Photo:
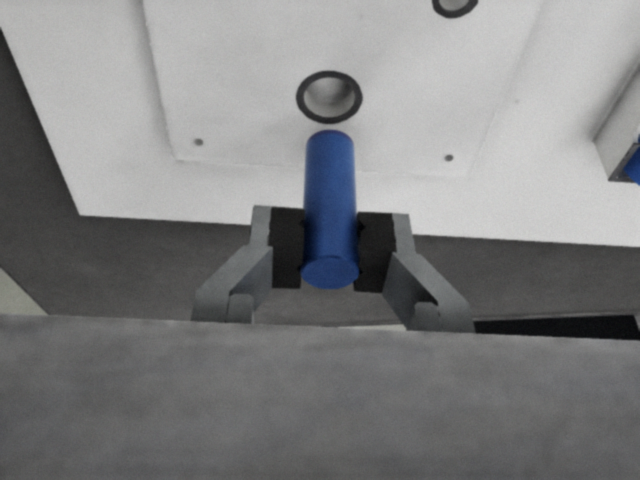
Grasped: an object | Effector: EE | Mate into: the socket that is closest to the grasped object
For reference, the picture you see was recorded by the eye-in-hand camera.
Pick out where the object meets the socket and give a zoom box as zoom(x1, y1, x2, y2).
zoom(230, 50, 490, 310)
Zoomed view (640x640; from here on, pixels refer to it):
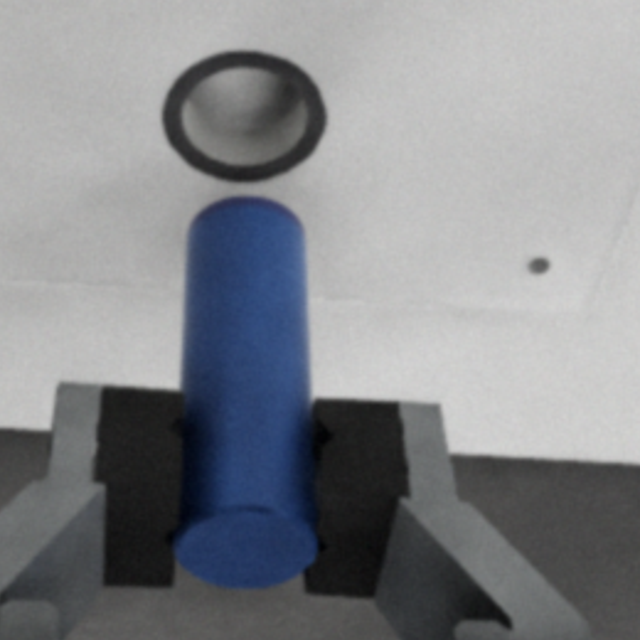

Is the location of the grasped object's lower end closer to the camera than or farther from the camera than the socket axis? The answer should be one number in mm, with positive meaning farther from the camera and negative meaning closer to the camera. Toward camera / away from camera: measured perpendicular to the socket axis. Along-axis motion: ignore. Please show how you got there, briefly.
Leading end at (246, 239), socket at (244, 119)
Gap along the axis ≈ 12.3 mm
Pushed straight in, it lands at (246, 176)
Its miss has a component of 57.1 px farther from the camera
Scale that way ≈ 5.76 px/mm
Offset = 57.1 / 5.76 = 9.9 mm
So: 9.9

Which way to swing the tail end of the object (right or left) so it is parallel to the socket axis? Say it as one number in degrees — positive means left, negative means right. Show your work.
Leading end at (246, 239)
50 mm back along its center line: (245, 548)
If it were straight, that would be at (243, 553)
The difference has a component of 2.3 px right
At about 8.97 px/mm, that's 2.3 / 8.97 = 0.3 mm
Its tail end leans asin(0.3 / 50) = 0° that way
So: 0

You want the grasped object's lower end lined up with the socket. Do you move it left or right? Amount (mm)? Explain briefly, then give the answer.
Leading end at (246, 239), socket at (244, 119)
Gap along the axis ≈ 12.3 mm
Pushed straight in, it lands at (246, 176)
Its miss has a component of 2.4 px right
Scale that way ≈ 7.38 px/mm
Offset = 2.4 / 7.38 = 0.3 mm
So: left, 0.3 mm

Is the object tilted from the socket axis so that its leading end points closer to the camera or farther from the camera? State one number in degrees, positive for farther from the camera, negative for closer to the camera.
1

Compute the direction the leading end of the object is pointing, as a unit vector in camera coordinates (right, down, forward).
[0.01, -0.79, 0.62]

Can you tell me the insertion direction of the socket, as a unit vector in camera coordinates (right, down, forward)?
[0.02, -0.80, 0.60]
